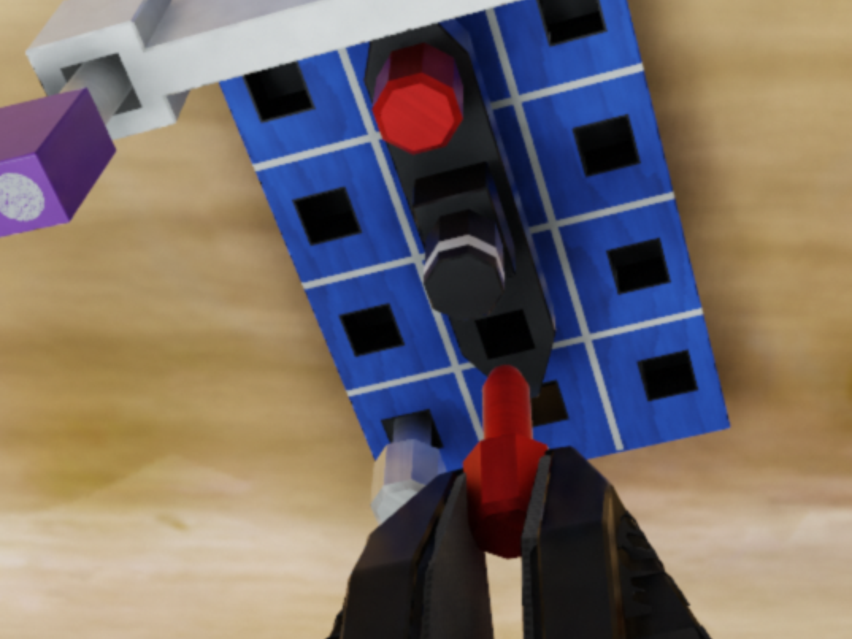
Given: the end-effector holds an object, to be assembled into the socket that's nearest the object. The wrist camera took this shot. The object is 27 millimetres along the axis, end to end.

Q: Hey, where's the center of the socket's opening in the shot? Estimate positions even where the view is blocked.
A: (505, 334)
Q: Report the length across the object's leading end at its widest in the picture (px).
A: 38
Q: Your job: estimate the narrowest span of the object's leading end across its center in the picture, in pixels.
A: 27
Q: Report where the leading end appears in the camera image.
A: (505, 374)
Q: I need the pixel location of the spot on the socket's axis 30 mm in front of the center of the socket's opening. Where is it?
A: (509, 462)
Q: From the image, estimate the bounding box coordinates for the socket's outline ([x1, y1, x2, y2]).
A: [474, 308, 535, 360]
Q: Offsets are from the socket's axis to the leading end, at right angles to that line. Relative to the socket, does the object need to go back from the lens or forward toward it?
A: Back from the lens, 8 mm.
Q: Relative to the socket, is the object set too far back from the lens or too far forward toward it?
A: Too far forward toward the lens, 8 mm.
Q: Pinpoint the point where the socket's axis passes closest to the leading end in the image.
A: (508, 421)
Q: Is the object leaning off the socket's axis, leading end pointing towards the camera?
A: yes
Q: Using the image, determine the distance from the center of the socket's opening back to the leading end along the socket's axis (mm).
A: 21
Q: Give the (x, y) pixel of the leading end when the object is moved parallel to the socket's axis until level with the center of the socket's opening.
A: (502, 290)
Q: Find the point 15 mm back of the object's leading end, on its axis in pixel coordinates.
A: (509, 458)
